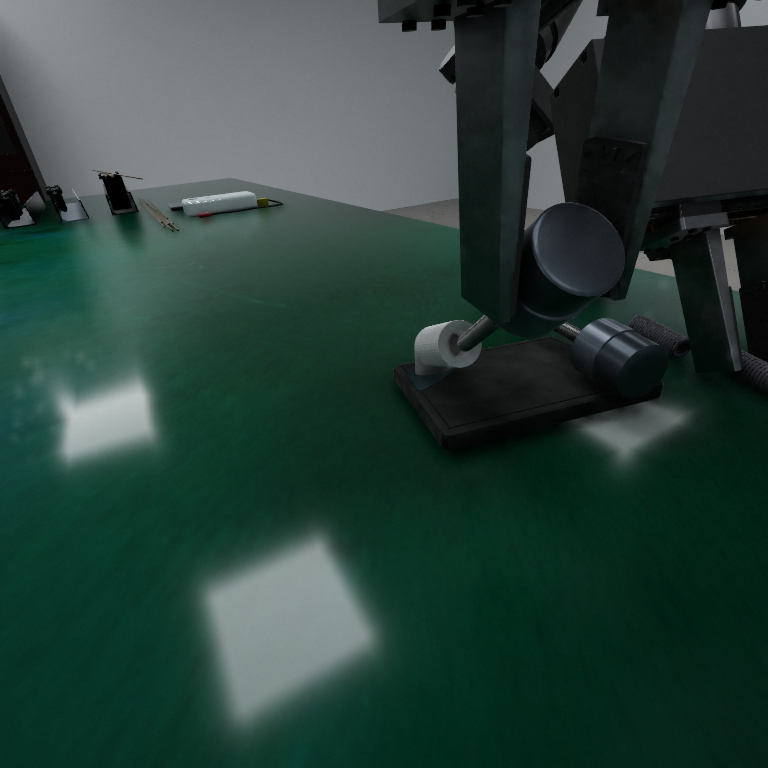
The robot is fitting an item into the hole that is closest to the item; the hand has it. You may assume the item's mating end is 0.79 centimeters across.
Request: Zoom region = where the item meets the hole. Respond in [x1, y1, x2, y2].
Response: [410, 280, 510, 380]
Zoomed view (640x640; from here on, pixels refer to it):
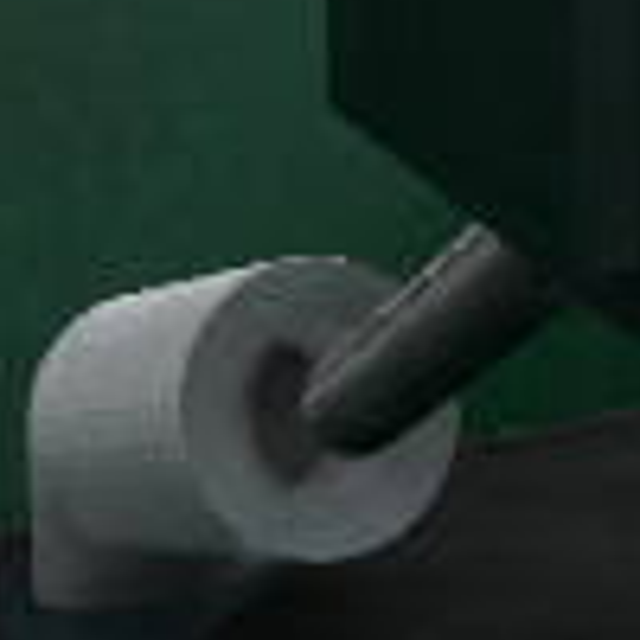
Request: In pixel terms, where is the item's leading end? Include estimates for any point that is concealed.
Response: [353, 406]
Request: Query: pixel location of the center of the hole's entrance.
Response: [320, 409]
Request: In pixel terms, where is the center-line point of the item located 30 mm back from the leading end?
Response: [515, 270]
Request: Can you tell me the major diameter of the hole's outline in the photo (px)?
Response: 176 px
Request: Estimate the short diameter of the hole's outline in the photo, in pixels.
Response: 160 px
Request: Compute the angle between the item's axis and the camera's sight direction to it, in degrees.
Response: 27°
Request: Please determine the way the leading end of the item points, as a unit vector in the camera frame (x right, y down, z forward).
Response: [-0.18, 0.21, 0.96]
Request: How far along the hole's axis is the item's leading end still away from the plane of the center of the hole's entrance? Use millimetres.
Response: 6.1 mm
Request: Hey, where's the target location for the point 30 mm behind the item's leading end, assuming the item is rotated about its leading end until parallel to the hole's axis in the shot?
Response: [544, 387]
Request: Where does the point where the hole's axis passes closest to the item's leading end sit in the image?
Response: [353, 406]
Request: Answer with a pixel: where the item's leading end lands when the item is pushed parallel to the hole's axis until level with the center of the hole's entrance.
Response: [320, 409]
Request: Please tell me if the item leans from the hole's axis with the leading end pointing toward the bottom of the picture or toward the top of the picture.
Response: down
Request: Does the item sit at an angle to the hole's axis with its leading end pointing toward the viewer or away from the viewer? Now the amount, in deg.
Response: away, 2°
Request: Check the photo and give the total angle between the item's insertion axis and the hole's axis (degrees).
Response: 15°
